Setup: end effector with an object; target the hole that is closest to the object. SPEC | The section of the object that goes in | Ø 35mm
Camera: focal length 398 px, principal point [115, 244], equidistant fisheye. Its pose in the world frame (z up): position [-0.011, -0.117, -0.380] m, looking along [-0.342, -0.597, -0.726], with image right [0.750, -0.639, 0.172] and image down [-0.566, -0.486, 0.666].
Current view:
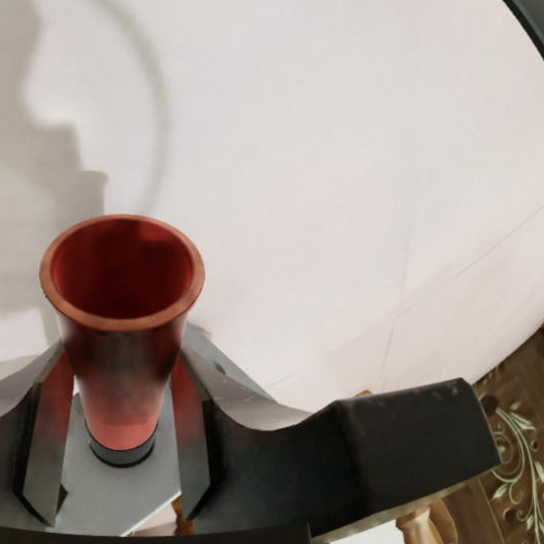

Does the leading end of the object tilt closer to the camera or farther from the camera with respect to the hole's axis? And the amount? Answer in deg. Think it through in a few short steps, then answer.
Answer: Leading end at [121, 434]
50 mm back along its center line: [121, 393]
If it were straight, that would be at [123, 394]
The difference has a component of 1.8 px farther from the camera
At about 2.05 px/mm, that's 1.8 / 2.05 = 0.9 mm
Its back end leans asin(0.9 / 50) = 1° that way, so its leading end points closer to the camera
So: closer, 1°
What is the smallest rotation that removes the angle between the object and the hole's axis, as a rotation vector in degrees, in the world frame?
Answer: [1, -1, 0]
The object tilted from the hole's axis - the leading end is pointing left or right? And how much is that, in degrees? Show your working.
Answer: Leading end at [121, 434]
50 mm back along its center line: [121, 393]
If it were straight, that would be at [123, 394]
The difference has a component of 1.3 px left
At about 2.33 px/mm, that's 1.3 / 2.33 = 0.6 mm
Its back end leans asin(0.6 / 50) = 1° that way, so its leading end points right
So: right, 1°
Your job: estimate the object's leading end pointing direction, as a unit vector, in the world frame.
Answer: [-0.64, -0.77, 0.02]
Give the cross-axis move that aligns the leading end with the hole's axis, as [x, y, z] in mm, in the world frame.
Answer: [0.6, -0.5, -1.6]
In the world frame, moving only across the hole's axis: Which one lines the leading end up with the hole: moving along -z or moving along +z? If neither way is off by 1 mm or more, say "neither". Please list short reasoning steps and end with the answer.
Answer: Move right ≈ 0.5 mm, along [0.74, -0.63, 0.22]
Move farther from the camera ≈ 1.7 mm, along [0.17, -0.14, -0.98]
z: 0.5 × 0.22 + 1.7 × -0.98 = -1.6 mm
So: -z
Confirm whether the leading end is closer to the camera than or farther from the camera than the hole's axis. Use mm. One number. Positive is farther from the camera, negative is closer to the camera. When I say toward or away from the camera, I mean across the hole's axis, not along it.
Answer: -1.7
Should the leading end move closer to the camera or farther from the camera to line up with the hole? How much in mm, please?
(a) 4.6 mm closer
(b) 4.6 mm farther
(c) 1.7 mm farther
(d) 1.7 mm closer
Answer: c
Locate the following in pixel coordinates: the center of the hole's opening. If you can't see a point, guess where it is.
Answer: [122, 437]
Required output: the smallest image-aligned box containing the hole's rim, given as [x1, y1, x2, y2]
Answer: [88, 407, 155, 468]
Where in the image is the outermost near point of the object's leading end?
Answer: [120, 464]
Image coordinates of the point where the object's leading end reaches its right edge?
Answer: [154, 434]
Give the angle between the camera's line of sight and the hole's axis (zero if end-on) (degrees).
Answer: 20°
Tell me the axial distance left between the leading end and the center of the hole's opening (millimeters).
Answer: 9.6 mm
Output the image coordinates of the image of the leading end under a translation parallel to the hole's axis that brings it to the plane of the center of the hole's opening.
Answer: [121, 439]
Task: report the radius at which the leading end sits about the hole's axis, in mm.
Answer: 1.8 mm
